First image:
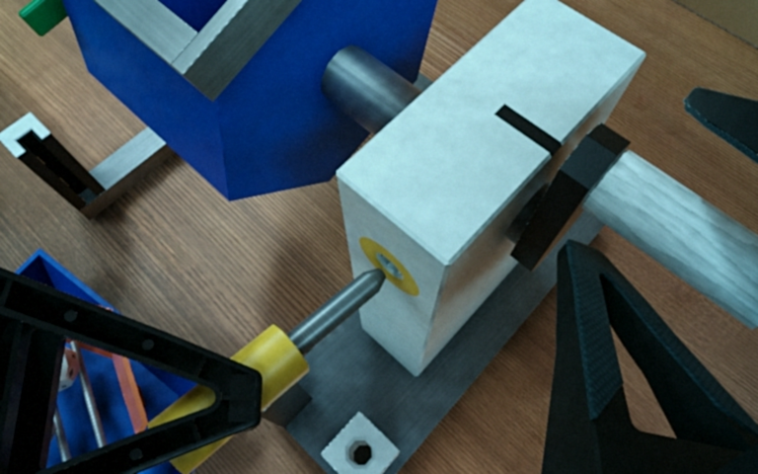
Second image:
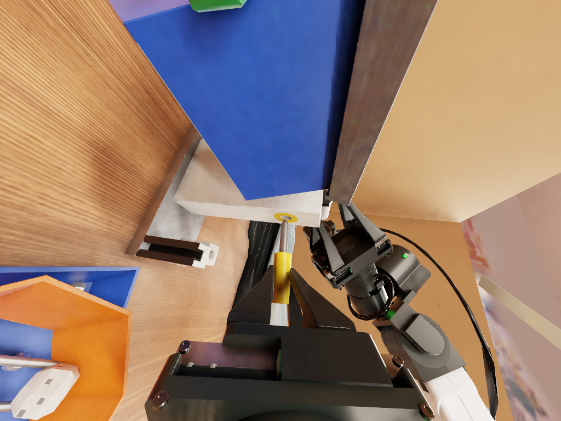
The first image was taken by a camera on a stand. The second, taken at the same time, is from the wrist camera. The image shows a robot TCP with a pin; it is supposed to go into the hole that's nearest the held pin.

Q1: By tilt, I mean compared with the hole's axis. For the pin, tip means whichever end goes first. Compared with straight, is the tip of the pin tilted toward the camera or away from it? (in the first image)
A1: The tip is tilted 5° away from the camera.

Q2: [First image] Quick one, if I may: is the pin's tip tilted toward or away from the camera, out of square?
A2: Away

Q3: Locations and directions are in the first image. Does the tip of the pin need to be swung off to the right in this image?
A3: No.
